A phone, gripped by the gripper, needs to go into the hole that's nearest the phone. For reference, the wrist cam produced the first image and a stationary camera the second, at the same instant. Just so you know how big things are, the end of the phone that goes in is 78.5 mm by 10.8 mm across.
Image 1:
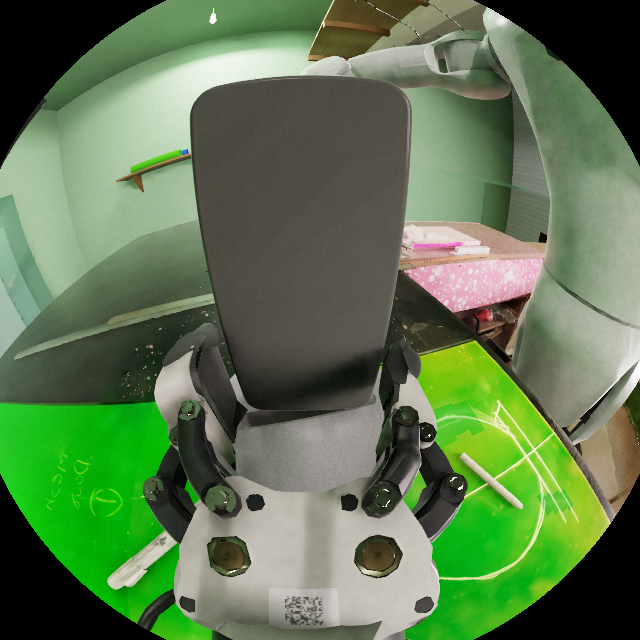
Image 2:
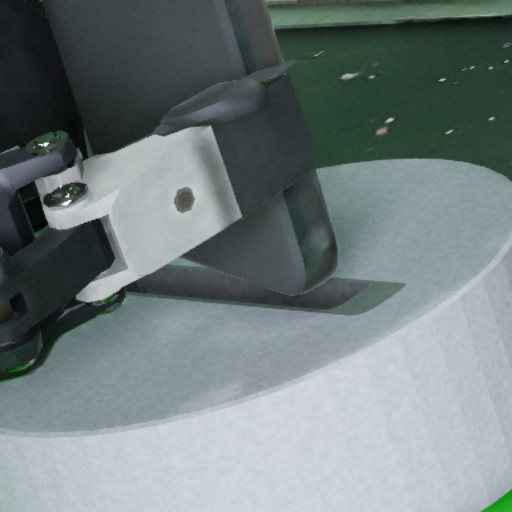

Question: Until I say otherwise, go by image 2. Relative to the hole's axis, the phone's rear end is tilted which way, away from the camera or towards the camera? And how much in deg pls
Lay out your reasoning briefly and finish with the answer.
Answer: Lower end at x=231, y=264
50 mm back along its center line: x=164, y=53
If it were straight, that would be at x=158, y=51
The difference has a component of 3.5 px towards the camera
At about 1.22 px/mm, that's 3.5 / 1.22 = 2.9 mm
Its rear end leans asin(2.9 / 50) = 3° that way, so its lower end points away from the camera
So: 3 deg towards

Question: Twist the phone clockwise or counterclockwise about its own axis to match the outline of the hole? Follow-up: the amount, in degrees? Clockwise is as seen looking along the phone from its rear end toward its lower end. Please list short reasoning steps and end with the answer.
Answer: Across its lower end, its midline runs from x=212, y=274 to x=250, y=254
Matched to the hole, that would run from x=215, y=275 to x=247, y=253
So it's rolled about 10° clockwise
So: 10 deg counterclockwise

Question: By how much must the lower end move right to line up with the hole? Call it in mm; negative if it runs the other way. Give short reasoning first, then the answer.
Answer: Lower end at x=231, y=264, hole at x=228, y=286
Gap along the axis ≈ 6.0 mm
Pushed straight in, it lands at x=240, y=289
Its miss has a component of 10.1 px right
Scale that way ≈ 4.6 px/mm
Offset = 10.1 / 4.6 = 2.2 mm
So: -2.2

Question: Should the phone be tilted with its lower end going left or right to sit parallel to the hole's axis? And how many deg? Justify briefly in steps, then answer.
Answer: Lower end at x=231, y=264
50 mm back along its center line: x=164, y=53
If it were straight, that would be at x=158, y=51
The difference has a component of 5.2 px right
At about 4.76 px/mm, that's 5.2 / 4.76 = 1.1 mm
Its rear end leans asin(1.1 / 50) = 1° that way, so its lower end points left
So: 1 deg right

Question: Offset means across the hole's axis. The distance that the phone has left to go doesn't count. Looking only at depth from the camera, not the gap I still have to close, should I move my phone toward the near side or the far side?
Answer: Toward the far side.
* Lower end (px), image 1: x=308, y=405
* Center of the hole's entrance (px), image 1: x=302, y=410
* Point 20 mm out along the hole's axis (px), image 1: x=298, y=392
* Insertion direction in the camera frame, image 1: [0.06, 0.82, 0.56]
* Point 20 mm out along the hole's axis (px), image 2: x=199, y=203
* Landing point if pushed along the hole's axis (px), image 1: x=309, y=410
